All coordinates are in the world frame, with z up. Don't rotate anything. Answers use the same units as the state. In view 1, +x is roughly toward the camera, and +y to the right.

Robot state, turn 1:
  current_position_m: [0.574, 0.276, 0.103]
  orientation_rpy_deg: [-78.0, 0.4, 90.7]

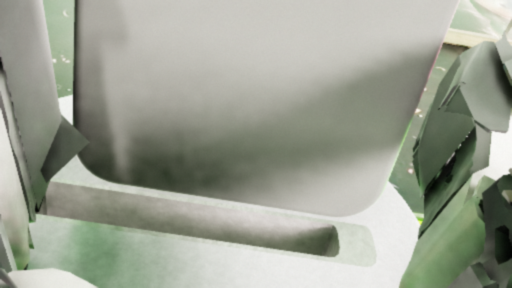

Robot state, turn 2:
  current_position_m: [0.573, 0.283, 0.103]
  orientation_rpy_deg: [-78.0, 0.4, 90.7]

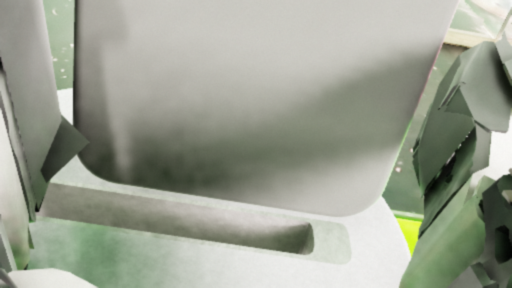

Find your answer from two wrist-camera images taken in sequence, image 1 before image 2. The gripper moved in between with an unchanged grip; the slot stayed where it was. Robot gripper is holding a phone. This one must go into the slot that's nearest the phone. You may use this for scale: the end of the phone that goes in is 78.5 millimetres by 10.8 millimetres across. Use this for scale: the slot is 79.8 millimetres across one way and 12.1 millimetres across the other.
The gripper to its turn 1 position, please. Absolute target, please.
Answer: [0.574, 0.276, 0.103]
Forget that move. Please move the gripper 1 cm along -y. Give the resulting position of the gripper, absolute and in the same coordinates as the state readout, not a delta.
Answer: [0.573, 0.273, 0.103]
